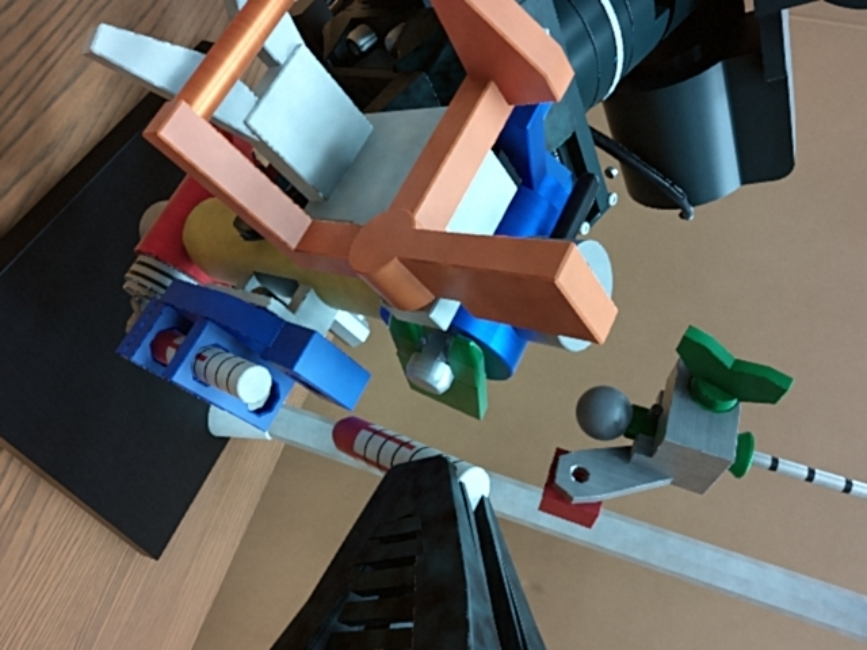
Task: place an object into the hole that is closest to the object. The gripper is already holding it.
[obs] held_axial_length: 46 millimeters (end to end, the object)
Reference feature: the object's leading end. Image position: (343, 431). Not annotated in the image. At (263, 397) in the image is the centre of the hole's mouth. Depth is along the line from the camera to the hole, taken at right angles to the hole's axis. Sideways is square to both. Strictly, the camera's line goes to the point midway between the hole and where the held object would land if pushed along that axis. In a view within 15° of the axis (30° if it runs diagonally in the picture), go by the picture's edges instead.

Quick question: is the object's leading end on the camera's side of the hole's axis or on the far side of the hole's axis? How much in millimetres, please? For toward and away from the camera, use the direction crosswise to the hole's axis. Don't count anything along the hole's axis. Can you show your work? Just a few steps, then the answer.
Leading end at (343, 431), hole at (263, 397)
Gap along the axis ≈ 34.7 mm
Pushed straight in, it lands at (259, 394)
Its miss has a component of 5.2 px towards the camera
Scale that way ≈ 2.88 px/mm
Offset = 5.2 / 2.88 = 1.8 mm
=> camera's side, 1.8 mm

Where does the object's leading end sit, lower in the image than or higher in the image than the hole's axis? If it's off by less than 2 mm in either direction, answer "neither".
neither

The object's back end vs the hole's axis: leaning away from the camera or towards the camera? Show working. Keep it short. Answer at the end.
If it were straight, the object would be seen about 47° from end-on
It's seen about 35° from end-on
Its back end leans 47 - 35 = 12° towards the camera, so its leading end points away from the camera
=> towards

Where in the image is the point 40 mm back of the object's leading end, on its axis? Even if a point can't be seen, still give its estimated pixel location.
(451, 482)

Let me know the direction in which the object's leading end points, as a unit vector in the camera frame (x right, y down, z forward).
[-0.63, -0.11, 0.77]

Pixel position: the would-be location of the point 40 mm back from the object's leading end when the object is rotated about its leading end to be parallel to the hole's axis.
(475, 490)

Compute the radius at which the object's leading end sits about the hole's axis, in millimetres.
1.8 mm
